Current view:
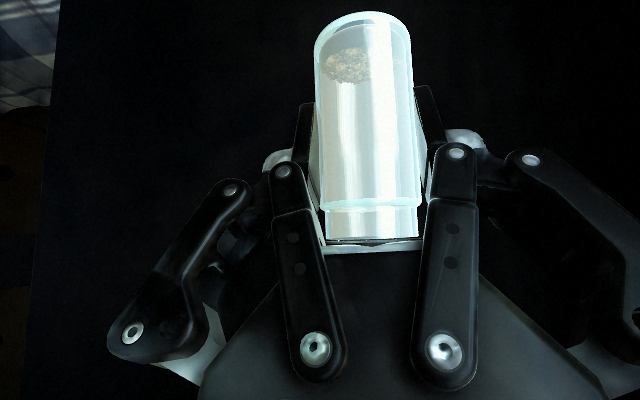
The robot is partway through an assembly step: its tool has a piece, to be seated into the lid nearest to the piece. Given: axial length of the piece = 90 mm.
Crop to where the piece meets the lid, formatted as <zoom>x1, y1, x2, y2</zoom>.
<zoom>230, 0, 510, 280</zoom>
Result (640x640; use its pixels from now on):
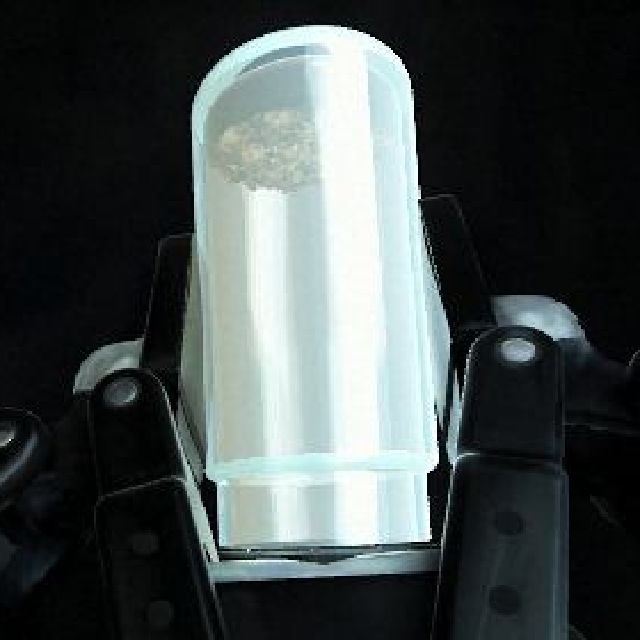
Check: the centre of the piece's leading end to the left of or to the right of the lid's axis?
left
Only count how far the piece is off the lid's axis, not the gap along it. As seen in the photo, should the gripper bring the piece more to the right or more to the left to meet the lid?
It should bring it more to the right.
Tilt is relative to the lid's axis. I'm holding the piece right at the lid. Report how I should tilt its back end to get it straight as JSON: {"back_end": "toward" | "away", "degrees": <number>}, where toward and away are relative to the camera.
{"back_end": "away", "degrees": 2}
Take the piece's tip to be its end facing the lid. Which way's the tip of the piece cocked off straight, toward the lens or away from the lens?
Away
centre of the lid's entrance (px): (332, 548)
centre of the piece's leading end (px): (322, 543)
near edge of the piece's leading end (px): (321, 548)
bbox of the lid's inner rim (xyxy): [225, 544, 446, 552]
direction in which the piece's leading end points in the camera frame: [0.04, 0.99, -0.09]
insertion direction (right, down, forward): [0.04, 0.99, -0.12]
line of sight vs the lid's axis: 89°
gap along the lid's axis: 1.1 mm
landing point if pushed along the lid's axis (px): (322, 548)
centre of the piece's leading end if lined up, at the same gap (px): (332, 542)
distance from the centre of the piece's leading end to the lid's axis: 2.5 mm
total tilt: 2°
